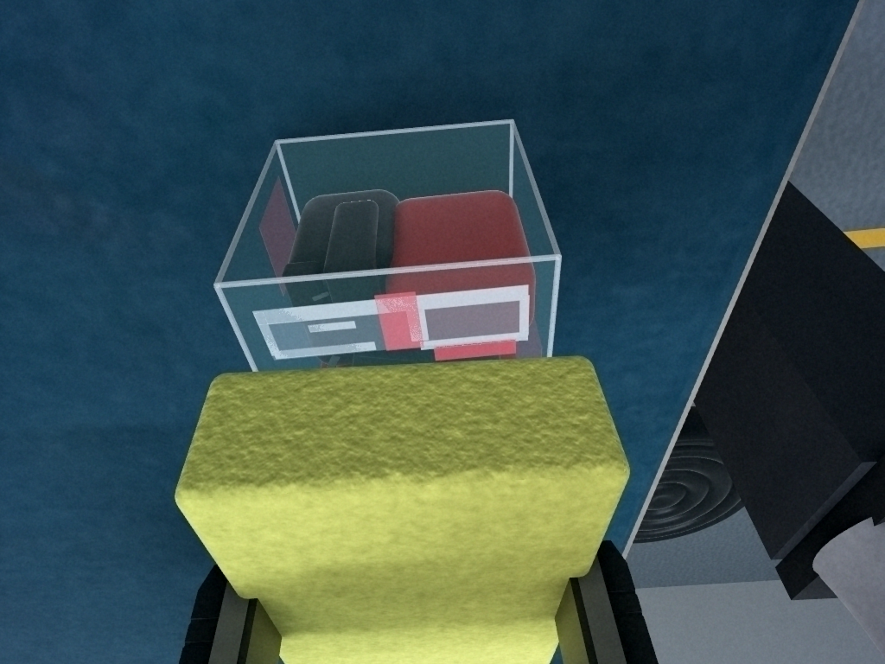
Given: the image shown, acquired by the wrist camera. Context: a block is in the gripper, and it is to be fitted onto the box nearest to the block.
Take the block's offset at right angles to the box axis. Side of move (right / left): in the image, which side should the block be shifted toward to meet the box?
Left
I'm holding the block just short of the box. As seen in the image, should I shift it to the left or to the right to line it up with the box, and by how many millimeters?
To the left, 0.9 mm
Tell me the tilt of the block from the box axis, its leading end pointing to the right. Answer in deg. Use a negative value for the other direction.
-1
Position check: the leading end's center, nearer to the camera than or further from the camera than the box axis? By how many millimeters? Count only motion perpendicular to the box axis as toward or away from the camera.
nearer, 5.3 mm
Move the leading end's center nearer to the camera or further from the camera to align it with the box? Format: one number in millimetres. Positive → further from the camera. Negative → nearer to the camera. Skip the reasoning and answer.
5.3
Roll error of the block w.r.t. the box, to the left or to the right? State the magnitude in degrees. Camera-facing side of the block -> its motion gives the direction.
right, 4°
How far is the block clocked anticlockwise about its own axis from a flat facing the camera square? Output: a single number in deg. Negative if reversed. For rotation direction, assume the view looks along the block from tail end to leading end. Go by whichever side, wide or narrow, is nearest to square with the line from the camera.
2
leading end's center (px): [415, 495]
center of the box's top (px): [411, 414]
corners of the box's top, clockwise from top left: [208, 285], [564, 255], [540, 496], [315, 513]
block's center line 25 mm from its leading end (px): [417, 602]
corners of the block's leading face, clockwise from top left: [212, 368], [590, 349], [533, 570], [307, 585]
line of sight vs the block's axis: 60°
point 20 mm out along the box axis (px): [411, 474]
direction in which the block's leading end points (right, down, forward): [-0.06, -0.69, 0.73]
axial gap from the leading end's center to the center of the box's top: 29.3 mm
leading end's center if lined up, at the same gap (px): [411, 506]
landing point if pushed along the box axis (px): [414, 402]
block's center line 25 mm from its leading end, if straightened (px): [415, 602]
